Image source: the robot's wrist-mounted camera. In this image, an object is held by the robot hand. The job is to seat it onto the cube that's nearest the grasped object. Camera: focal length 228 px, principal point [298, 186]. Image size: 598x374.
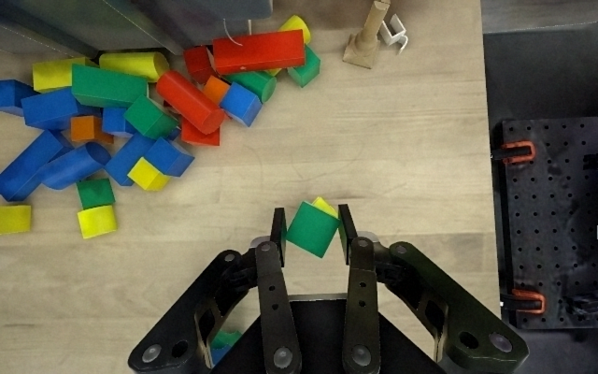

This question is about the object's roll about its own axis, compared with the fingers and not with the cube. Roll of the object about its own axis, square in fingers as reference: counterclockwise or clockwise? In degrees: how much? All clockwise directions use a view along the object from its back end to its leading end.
30.5° clockwise
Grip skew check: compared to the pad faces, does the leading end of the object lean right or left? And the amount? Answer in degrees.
0.1° right
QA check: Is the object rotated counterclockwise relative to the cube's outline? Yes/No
Yes
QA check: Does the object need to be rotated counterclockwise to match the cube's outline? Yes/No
No
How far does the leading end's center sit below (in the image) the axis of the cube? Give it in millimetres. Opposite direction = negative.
+1.6
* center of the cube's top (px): [321, 220]
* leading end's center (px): [311, 224]
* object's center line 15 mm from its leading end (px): [312, 227]
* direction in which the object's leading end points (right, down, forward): [0.04, 0.04, 1.00]
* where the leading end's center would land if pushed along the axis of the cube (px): [311, 222]
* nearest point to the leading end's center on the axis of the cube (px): [322, 222]
